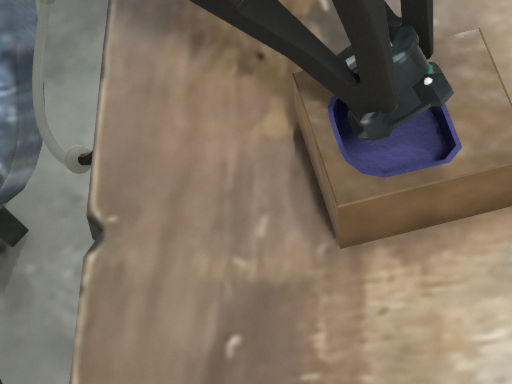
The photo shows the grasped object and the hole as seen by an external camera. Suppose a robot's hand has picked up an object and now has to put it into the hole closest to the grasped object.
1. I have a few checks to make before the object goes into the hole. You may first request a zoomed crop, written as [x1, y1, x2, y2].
[290, 20, 510, 240]
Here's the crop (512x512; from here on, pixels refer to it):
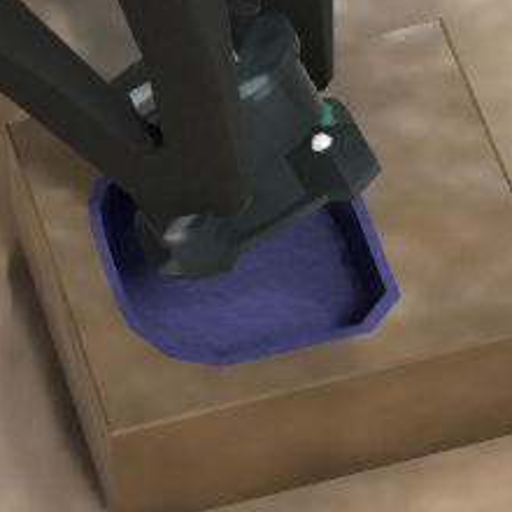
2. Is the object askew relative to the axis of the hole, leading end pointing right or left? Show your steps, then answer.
Leading end at [254, 196]
10 mm back along its center line: [222, 142]
If it were straight, that would be at [253, 153]
The difference has a component of 30.6 px left
At about 6.91 px/mm, that's 30.6 / 6.91 = 4.4 mm
Its back end leans asin(4.4 / 10) = 26° that way, so its leading end points right
Answer: Right
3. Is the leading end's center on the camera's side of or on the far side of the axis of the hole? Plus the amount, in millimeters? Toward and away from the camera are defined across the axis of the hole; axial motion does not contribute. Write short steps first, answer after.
Leading end at [254, 196], hole at [237, 245]
Gap along the axis ≈ 13.0 mm
Pushed straight in, it lands at [256, 250]
Its miss has a component of 5.7 px towards the camera
Scale that way ≈ 5.32 px/mm
Offset = 5.7 / 5.32 = 1.1 mm
Answer: 1.1 mm to the camera's side
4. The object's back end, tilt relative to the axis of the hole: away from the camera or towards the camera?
Away
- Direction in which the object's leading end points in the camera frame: [0.50, 0.76, 0.41]
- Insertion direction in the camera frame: [0.08, 0.58, 0.81]
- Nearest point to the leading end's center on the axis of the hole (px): [236, 190]
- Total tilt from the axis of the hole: 35 deg
